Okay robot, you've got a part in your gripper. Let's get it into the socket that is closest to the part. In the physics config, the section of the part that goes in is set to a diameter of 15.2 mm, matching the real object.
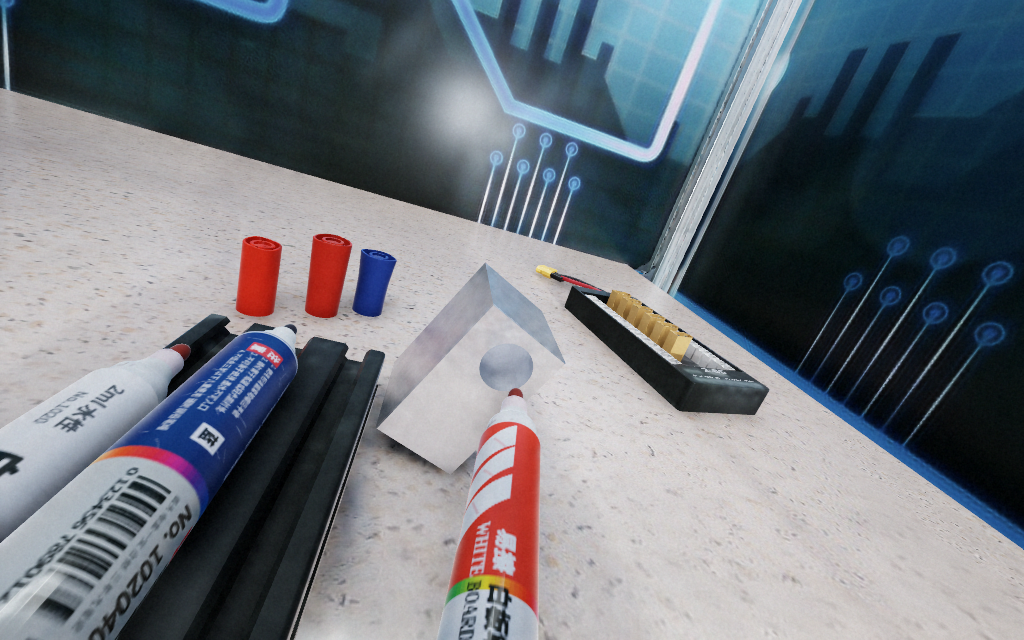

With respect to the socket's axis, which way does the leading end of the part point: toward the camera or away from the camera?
away
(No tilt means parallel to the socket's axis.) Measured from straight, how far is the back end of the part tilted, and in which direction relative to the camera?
2.1°, toward the camera
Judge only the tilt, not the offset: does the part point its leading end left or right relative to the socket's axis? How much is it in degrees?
right, 9.8 degrees
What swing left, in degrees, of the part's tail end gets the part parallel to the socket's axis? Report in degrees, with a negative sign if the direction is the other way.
-9.8
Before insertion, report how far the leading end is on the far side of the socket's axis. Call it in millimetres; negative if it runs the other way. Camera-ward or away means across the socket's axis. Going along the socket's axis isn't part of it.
7.5
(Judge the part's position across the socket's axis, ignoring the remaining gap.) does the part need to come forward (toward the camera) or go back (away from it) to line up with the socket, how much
forward, 7.5 mm
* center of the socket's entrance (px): [506, 367]
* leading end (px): [516, 390]
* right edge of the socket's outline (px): [532, 362]
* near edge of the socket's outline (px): [501, 344]
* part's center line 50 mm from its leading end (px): [501, 523]
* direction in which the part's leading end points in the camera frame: [0.07, -0.38, 0.92]
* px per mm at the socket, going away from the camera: 2.9
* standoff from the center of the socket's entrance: 1.4 mm
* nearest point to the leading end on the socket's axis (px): [506, 370]
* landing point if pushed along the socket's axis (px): [515, 388]
